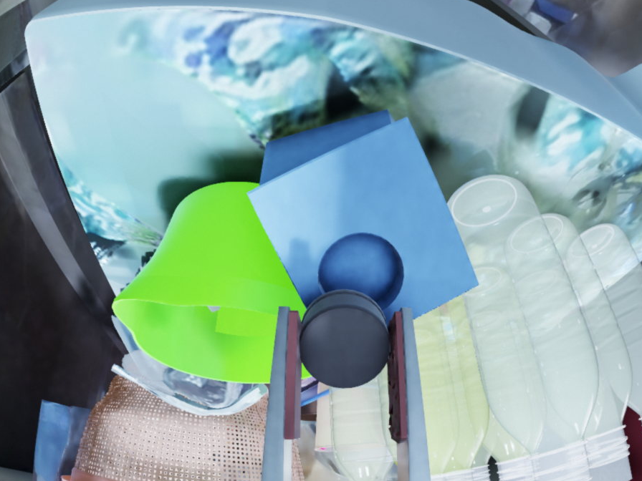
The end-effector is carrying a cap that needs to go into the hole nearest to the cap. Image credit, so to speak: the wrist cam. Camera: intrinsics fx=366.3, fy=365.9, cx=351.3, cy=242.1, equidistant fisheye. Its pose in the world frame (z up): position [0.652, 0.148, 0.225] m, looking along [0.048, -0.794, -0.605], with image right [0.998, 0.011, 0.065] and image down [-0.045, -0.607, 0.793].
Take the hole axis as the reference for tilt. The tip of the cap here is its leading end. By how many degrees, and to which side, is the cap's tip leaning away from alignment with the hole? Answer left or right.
3 degrees, right
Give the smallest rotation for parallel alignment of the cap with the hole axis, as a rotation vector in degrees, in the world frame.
[0, 2, -2]
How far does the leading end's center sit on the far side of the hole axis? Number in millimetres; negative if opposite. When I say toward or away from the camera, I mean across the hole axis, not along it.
17.4
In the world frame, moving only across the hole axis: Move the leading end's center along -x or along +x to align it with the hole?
+x
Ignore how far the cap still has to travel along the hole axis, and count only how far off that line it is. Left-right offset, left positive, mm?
13.1 mm
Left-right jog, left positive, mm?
-13.1 mm
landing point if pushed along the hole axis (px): (342, 325)
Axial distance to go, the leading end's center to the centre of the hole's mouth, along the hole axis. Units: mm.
Hard to tell when looking along the axis: probably 0 to 8 mm. A side view would help.
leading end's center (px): (343, 329)
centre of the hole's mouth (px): (361, 275)
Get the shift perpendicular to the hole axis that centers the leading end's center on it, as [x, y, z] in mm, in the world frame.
[8.2, 14.2, -14.3]
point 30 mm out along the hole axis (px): (372, 297)
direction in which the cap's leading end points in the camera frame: [-0.04, -0.14, 0.99]
